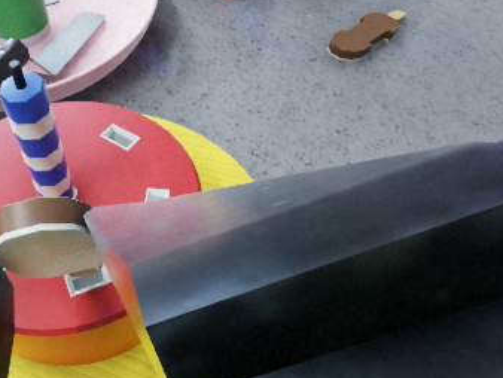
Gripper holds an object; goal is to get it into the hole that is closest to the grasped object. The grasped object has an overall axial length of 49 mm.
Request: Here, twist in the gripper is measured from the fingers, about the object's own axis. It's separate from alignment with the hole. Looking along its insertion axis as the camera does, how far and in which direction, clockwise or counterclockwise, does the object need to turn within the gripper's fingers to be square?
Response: It needs to turn 10° counterclockwise in the fingers.
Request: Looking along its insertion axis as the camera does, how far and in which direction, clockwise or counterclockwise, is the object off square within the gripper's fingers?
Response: It's 10° clockwise off square in the fingers.
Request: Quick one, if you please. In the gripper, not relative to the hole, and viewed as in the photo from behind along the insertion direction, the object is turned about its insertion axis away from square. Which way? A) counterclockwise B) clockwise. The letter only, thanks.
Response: B
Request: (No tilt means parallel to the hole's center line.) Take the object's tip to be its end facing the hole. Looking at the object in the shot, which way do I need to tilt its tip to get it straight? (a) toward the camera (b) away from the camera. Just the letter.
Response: a
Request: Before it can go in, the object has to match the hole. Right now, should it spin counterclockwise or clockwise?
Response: counterclockwise
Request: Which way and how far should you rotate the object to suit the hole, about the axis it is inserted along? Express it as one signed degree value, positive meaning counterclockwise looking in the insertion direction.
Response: +12°
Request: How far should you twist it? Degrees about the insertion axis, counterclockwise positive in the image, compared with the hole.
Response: +12
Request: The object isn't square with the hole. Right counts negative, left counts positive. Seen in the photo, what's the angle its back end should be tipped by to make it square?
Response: -12°
